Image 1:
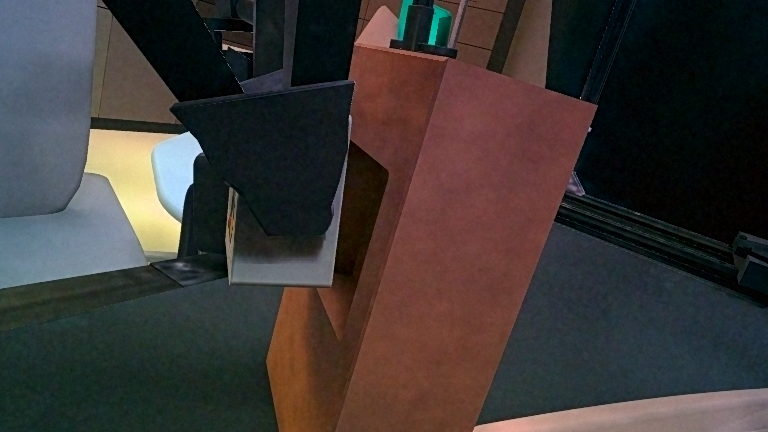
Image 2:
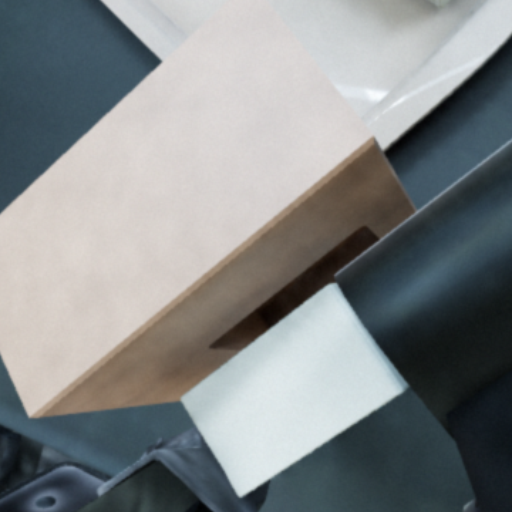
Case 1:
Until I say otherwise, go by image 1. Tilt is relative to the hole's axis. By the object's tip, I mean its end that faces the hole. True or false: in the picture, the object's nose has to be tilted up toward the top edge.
False
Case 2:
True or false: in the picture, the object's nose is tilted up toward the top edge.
True
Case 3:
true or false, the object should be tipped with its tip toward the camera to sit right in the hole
false
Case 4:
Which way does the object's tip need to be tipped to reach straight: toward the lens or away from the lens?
Away from the lens, by 3°.
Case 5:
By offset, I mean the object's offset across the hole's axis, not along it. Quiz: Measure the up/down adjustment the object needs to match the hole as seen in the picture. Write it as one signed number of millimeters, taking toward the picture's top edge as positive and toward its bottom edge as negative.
-8.3 mm
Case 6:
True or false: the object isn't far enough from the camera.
False
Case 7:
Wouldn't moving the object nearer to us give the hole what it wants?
Yes
